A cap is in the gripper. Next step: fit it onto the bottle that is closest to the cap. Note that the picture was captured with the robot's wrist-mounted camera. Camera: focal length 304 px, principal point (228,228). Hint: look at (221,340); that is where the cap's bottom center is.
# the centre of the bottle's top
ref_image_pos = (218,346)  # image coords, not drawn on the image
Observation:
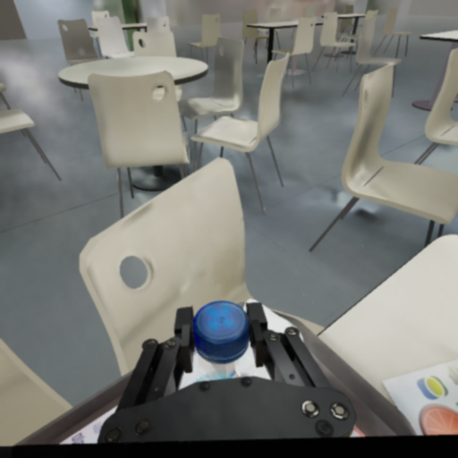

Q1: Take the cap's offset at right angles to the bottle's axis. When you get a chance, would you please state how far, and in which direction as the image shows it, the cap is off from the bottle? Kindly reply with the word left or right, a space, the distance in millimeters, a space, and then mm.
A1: right 2.0 mm

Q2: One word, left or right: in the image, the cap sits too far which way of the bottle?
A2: right

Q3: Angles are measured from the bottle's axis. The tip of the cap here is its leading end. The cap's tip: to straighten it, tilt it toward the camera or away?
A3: Away, by 7°.

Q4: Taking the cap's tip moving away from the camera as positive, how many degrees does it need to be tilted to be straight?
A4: 7°

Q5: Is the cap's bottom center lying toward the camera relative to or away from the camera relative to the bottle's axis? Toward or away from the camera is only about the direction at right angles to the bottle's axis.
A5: Toward

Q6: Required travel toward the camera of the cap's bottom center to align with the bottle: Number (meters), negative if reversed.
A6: -0.0018

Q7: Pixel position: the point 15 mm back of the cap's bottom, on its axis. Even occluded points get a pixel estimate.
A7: (221,322)

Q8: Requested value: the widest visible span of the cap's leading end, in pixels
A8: 55 px

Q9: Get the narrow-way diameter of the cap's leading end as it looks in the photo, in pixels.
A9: 45 px

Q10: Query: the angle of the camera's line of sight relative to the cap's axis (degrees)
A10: 39 degrees

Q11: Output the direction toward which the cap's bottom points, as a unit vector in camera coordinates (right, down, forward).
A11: [0.02, 0.86, 0.52]

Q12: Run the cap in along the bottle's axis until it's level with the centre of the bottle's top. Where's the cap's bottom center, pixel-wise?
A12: (222,349)
